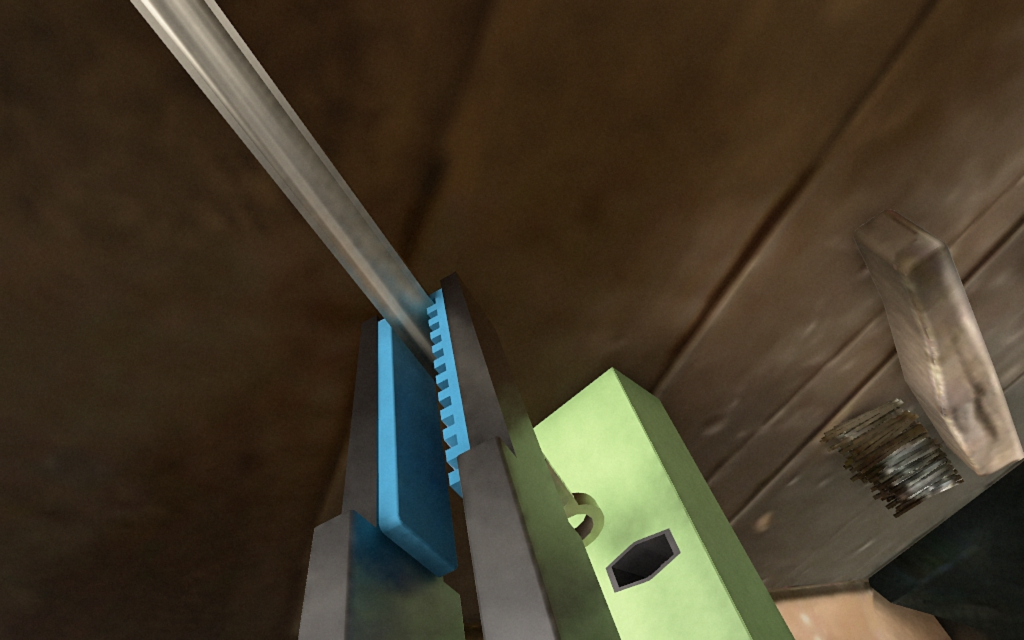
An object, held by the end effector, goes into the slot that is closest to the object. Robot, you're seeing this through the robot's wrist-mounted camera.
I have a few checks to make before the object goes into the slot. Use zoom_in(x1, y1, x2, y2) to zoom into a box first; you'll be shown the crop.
zoom_in(570, 480, 720, 630)
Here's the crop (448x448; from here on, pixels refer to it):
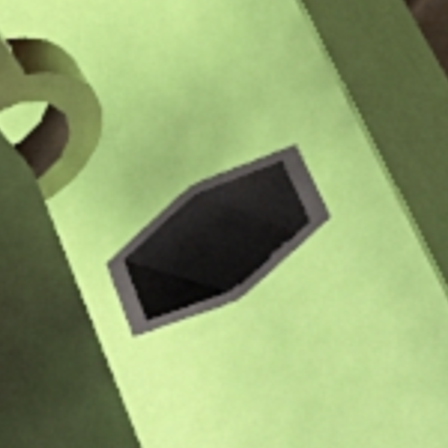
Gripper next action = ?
Swing the object's rear end 20 degrees down in the image and 5 degrees away from the camera, pivoting on its leading end. Shift the object 7.9 mm toward the camera. Then slide it straight in.
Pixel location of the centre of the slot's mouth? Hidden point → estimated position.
(213, 241)
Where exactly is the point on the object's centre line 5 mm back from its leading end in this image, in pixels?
(20, 149)
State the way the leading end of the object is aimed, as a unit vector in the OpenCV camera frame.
[0.46, 0.72, 0.53]
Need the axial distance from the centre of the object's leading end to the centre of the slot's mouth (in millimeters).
17.0 mm
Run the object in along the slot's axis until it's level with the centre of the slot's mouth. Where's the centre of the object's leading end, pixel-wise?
(145, 213)
